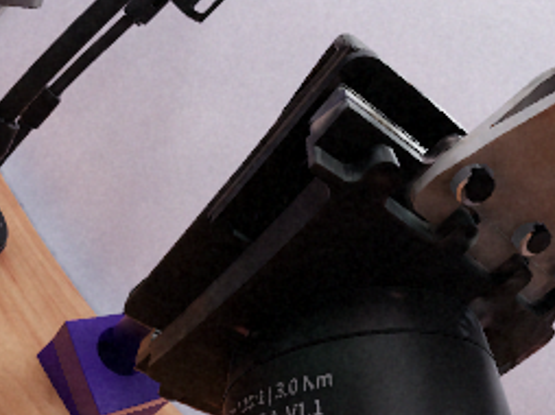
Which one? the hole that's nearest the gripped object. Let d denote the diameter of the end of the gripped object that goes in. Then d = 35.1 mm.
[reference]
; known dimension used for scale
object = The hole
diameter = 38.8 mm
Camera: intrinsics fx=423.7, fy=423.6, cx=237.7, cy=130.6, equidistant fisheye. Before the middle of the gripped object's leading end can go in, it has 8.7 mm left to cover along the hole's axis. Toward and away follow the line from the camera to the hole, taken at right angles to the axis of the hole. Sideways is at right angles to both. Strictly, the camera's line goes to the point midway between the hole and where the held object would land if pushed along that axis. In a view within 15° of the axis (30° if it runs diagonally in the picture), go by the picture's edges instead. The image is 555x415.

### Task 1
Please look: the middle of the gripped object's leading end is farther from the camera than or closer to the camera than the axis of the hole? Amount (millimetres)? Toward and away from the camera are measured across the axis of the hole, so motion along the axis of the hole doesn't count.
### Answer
Farther, 9.0 mm

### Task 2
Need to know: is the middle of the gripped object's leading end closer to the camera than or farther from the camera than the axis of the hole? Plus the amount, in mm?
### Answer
Farther, 9.0 mm

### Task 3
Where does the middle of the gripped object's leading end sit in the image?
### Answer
[135, 339]

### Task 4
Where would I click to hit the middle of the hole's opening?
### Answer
[122, 350]

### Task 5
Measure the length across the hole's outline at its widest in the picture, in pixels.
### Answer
55 px

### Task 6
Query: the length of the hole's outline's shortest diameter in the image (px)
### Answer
45 px

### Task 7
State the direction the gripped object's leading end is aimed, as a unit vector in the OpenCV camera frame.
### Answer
[-0.54, 0.64, 0.56]

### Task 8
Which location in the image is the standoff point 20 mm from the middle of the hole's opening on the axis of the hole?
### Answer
[134, 340]

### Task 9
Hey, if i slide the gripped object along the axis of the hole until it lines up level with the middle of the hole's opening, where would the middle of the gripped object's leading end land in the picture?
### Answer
[130, 344]

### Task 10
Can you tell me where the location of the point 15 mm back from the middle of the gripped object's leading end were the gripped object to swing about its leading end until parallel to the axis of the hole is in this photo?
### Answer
[144, 331]
